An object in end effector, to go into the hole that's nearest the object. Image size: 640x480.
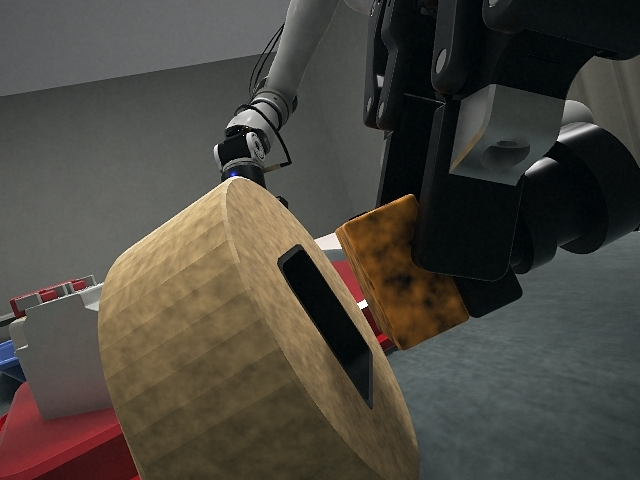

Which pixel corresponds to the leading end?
(363, 284)
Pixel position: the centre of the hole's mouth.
(331, 314)
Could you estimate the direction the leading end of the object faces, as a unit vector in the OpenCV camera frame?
[-0.91, 0.41, -0.06]
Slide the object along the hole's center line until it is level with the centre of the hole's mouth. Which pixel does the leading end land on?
(325, 307)
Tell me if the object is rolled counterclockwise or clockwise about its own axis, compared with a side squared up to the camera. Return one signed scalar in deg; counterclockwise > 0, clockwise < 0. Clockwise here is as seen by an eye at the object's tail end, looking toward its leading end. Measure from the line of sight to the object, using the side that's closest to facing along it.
7
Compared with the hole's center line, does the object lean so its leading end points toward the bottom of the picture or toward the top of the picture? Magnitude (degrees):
6 deg up
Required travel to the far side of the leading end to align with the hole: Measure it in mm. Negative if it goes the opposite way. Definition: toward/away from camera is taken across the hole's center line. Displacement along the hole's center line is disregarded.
1.4
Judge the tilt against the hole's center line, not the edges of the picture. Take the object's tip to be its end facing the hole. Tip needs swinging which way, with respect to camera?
Away from the camera.
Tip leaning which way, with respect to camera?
Toward the camera.
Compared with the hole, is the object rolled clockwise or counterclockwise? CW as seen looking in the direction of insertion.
Clockwise
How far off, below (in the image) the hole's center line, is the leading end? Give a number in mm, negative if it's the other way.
-2.3
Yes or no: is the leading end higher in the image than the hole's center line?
Yes
